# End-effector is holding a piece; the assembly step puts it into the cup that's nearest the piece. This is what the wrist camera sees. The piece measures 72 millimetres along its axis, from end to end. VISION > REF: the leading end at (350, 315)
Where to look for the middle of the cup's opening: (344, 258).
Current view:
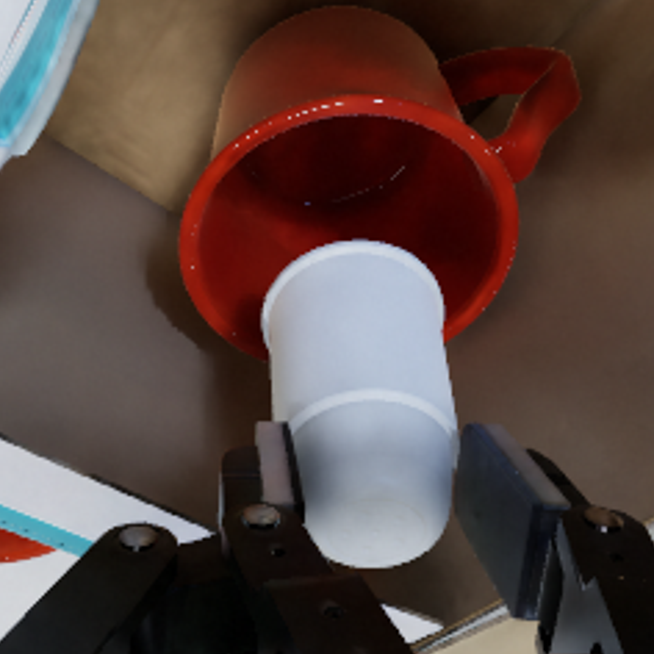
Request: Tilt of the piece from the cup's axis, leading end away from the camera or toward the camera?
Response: Away
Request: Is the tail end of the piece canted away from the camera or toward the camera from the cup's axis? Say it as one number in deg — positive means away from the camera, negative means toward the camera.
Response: -5
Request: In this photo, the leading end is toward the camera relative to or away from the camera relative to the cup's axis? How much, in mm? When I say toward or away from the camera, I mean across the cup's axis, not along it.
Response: 3.2 mm away
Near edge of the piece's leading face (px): (343, 238)
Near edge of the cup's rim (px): (330, 117)
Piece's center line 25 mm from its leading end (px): (357, 377)
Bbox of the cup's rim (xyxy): [193, 114, 503, 367]
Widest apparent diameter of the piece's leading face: 181 px
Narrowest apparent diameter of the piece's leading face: 144 px
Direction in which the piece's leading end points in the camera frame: [0.08, -0.67, 0.74]
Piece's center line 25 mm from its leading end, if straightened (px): (357, 384)
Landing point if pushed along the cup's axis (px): (346, 267)
